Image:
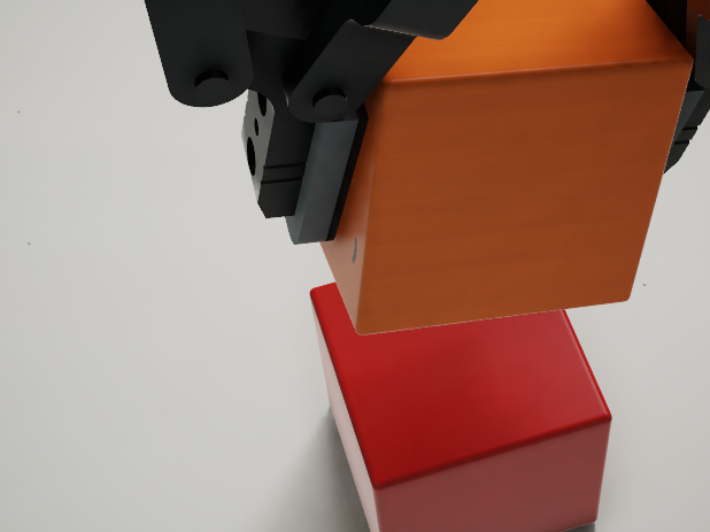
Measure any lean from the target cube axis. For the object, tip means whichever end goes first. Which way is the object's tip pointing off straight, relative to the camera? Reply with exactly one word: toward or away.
toward

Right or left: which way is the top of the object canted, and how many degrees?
Right, 9 degrees

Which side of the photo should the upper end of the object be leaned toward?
The left.

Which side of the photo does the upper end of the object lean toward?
The right.
